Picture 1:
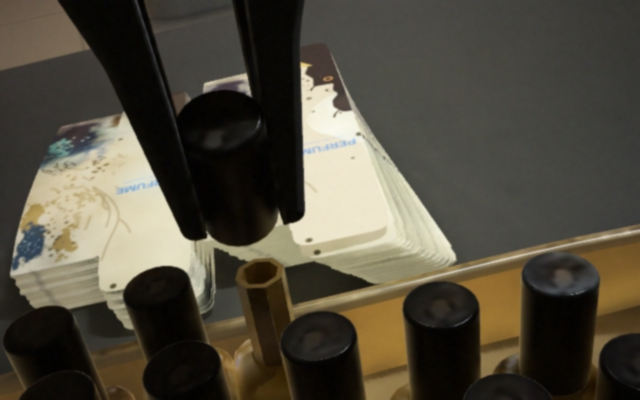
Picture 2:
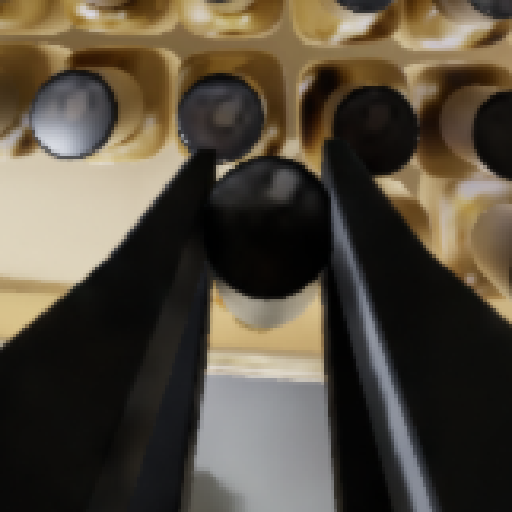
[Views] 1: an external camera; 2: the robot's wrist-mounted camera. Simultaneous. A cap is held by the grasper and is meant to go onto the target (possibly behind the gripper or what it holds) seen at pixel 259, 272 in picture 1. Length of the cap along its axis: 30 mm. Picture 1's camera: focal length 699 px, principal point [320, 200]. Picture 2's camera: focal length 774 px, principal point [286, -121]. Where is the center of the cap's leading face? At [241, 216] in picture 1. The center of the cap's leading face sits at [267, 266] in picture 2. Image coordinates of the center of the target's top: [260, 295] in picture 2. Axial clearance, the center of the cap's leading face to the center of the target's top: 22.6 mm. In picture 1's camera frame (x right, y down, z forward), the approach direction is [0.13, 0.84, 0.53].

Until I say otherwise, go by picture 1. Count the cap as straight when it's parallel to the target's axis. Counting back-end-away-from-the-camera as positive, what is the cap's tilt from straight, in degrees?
-22 degrees

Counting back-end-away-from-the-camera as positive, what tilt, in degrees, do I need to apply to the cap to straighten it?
22 degrees

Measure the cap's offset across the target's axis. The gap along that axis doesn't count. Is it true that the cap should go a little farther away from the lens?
Yes

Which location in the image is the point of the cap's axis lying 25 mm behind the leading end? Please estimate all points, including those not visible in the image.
[222, 136]

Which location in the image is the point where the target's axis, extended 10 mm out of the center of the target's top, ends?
[251, 238]

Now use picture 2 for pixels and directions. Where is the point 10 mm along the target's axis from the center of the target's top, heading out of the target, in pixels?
[259, 314]

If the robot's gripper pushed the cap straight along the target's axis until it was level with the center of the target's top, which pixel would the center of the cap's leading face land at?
[269, 233]

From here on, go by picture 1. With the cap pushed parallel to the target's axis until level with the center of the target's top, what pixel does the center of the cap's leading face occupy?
[260, 299]

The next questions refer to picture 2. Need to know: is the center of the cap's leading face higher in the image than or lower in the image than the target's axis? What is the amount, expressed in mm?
Higher, 10 mm

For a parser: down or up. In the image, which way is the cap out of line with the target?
up

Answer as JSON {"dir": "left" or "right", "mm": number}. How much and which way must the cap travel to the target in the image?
{"dir": "left", "mm": 1}

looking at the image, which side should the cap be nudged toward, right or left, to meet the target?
left
